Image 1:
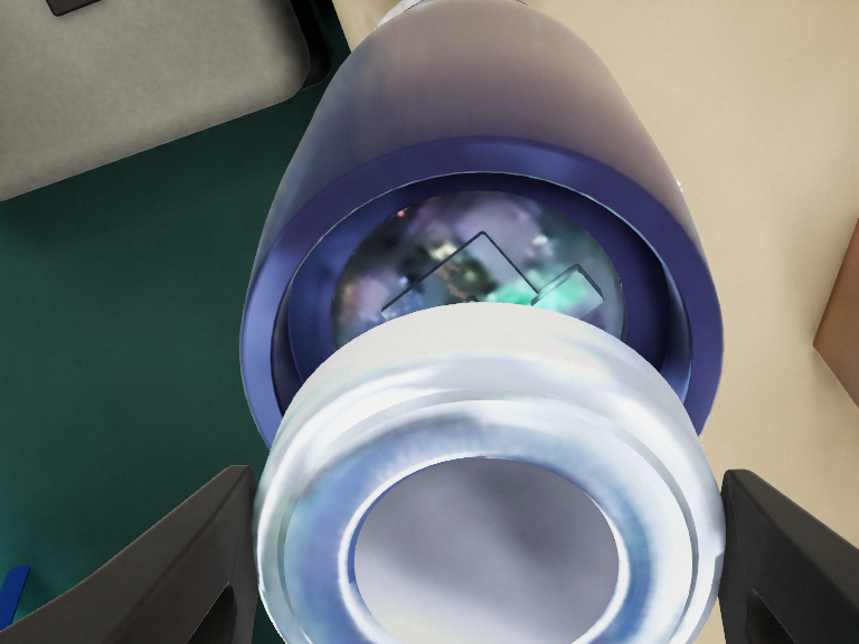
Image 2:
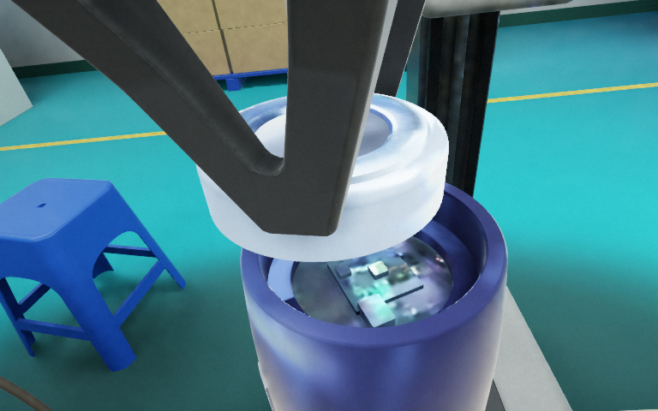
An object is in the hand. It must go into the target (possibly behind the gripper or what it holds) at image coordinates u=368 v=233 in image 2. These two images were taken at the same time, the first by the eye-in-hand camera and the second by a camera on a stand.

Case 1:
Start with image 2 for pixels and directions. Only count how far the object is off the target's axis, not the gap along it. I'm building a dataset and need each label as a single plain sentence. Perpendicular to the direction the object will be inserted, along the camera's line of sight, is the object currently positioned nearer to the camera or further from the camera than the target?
It is positioned further from the camera.
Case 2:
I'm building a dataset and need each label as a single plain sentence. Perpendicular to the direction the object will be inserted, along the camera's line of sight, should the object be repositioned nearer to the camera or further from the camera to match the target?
It should be repositioned nearer to the camera.
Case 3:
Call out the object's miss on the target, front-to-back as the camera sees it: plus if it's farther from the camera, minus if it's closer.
+3.0 mm
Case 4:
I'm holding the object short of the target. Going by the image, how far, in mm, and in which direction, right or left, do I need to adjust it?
10.4 mm, right
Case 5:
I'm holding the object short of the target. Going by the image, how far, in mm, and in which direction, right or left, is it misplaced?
10.4 mm, left
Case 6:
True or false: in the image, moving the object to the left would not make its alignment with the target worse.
False
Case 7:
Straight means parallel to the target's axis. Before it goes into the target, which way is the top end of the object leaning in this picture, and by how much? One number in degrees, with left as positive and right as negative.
-2°
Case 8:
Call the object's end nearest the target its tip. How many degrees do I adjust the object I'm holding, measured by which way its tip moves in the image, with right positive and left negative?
2°
